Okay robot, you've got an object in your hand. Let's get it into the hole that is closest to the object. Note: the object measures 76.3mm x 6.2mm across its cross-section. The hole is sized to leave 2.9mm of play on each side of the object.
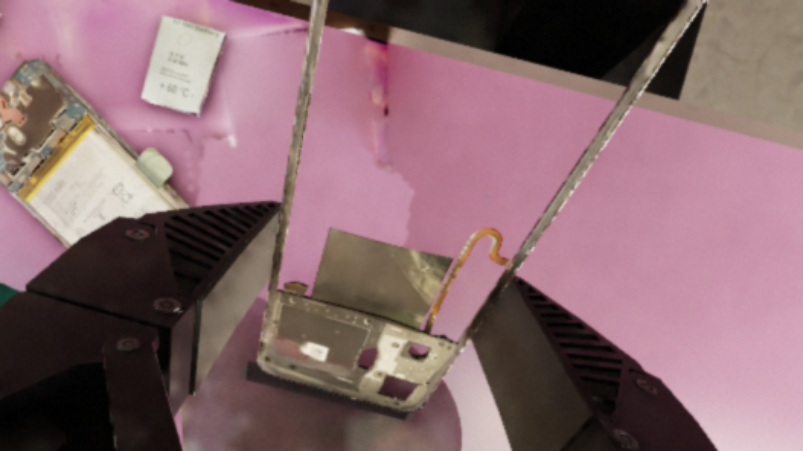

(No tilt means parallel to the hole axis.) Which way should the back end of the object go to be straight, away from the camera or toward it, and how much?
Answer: Away from the camera, 5 degrees.
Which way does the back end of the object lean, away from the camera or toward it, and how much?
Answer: Toward the camera, 5 degrees.
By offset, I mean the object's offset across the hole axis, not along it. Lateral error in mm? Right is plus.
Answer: 4 mm
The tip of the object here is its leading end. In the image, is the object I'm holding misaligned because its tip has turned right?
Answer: No
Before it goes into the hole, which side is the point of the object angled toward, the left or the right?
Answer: It's angled toward the left.
